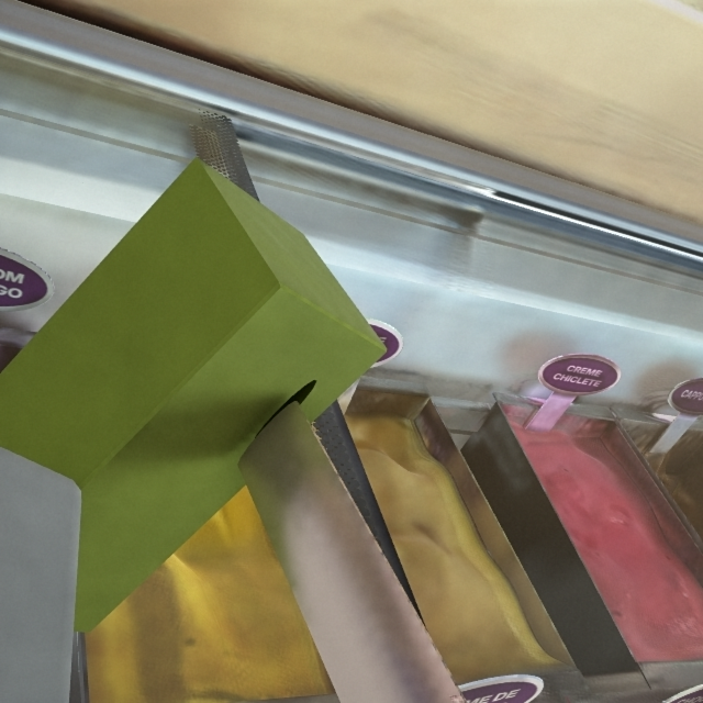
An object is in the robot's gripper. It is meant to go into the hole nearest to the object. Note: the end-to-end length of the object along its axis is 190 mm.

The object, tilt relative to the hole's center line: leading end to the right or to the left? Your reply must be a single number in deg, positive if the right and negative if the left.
1

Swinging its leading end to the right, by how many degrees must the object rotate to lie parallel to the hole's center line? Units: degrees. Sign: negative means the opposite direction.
-1

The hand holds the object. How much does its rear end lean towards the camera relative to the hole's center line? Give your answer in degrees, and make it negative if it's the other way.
10

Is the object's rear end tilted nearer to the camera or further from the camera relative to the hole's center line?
nearer

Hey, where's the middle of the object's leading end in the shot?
[267, 433]

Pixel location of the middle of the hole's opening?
[284, 412]

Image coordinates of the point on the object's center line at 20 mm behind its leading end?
[307, 515]

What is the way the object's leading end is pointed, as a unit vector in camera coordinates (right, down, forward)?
[-0.40, -0.58, 0.71]

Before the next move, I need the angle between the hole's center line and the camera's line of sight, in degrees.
56

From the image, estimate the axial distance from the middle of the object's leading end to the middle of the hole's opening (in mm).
2.4

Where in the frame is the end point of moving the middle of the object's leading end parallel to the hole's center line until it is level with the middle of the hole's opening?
[261, 423]
